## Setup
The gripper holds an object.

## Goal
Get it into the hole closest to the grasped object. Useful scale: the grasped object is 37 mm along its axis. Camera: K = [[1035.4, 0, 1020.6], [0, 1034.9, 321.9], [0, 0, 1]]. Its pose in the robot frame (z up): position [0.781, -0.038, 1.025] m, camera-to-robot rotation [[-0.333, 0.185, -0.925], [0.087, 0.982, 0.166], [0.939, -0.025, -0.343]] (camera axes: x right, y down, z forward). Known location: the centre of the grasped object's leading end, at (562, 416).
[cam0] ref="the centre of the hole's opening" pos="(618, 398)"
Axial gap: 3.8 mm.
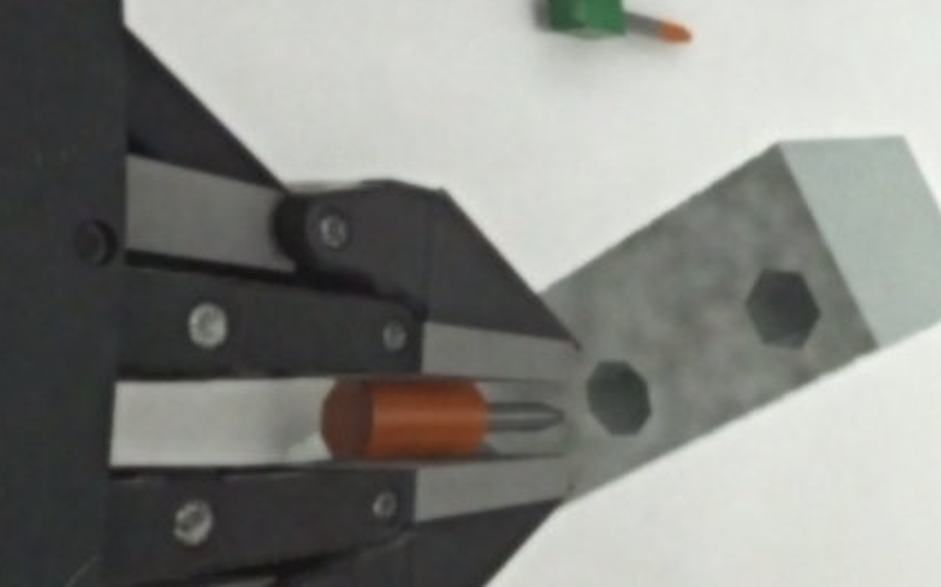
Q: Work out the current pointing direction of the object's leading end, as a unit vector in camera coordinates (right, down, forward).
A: [0.43, 0.07, 0.90]

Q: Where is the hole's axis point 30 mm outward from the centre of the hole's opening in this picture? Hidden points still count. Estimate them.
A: (476, 450)

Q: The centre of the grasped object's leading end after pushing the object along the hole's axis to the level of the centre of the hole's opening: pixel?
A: (578, 410)

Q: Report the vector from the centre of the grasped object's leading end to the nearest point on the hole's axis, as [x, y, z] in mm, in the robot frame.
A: [0.0, -2.2, 9.1]

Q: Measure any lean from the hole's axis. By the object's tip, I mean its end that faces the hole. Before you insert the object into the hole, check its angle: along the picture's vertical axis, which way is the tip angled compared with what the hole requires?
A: Down

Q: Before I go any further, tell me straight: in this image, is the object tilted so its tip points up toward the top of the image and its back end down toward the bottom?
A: No

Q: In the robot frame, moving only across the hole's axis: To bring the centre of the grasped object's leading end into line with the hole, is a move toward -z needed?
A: no

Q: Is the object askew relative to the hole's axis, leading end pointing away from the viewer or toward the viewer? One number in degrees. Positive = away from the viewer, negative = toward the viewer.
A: -1.3

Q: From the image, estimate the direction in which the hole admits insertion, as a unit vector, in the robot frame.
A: [-1.00, 0.00, 0.00]

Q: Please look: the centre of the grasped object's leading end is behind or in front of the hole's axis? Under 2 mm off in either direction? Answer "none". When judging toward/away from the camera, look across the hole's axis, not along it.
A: behind
